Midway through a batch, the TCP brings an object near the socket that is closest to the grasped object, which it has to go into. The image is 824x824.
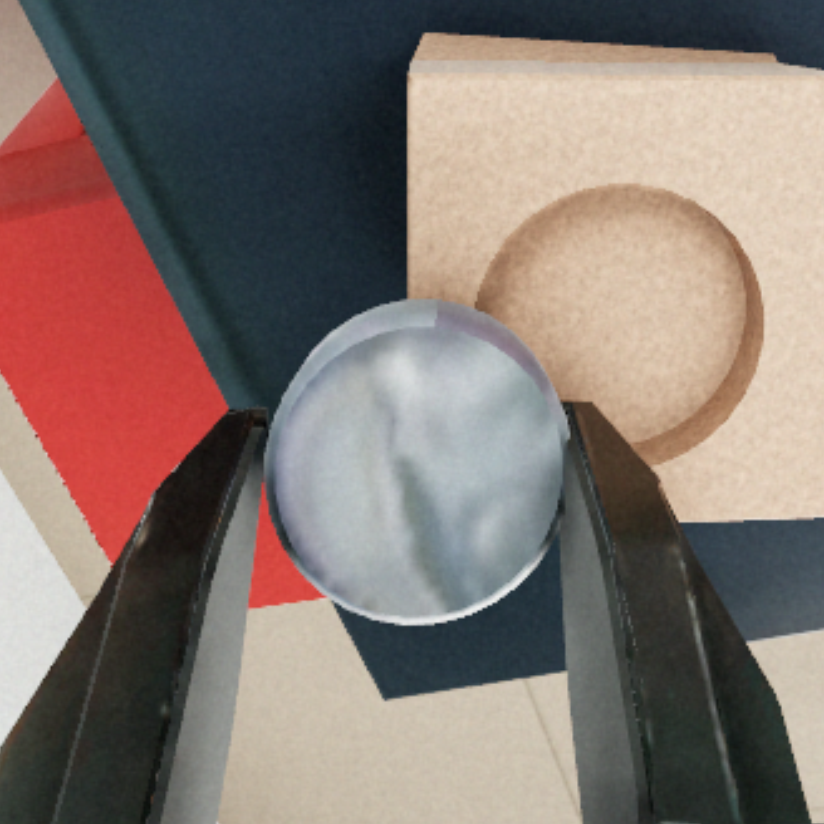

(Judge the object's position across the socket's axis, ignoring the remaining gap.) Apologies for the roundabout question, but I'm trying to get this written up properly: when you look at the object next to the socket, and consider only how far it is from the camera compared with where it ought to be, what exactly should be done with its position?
Move it closer to the camera
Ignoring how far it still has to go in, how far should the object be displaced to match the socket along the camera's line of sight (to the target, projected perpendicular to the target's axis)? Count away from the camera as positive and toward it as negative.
-6 mm
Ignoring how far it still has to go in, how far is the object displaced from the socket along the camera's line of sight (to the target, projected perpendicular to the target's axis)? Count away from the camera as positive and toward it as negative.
+6 mm
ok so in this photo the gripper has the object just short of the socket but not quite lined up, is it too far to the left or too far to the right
too far to the left
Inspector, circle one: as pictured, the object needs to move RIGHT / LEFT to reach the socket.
Right
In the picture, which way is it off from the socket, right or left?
left
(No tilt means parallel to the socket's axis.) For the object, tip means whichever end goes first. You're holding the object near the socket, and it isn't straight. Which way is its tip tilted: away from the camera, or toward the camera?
away
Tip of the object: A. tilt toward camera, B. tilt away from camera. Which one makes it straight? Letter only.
A
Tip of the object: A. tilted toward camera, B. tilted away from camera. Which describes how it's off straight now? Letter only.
B
